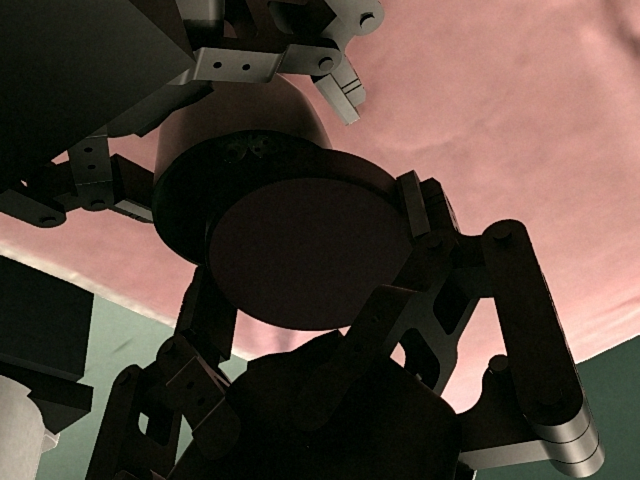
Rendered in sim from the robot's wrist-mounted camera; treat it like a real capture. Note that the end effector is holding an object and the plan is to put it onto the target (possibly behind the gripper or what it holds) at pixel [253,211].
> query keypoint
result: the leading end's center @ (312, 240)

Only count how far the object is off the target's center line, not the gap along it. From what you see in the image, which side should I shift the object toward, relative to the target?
The left
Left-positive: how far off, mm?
-20.5 mm
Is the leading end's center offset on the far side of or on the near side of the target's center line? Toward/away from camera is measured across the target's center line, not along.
far side
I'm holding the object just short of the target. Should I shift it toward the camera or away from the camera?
I should shift it toward the camera.
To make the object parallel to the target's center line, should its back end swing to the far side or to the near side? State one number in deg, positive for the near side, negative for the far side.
-9
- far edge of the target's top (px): (268, 271)
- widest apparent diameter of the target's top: 198 px
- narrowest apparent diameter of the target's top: 142 px
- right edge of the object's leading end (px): (418, 231)
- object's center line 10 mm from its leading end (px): (312, 257)
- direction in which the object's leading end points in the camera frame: [-0.01, -0.64, 0.77]
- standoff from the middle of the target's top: 10.9 mm
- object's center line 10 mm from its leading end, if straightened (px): (317, 259)
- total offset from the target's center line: 23.3 mm
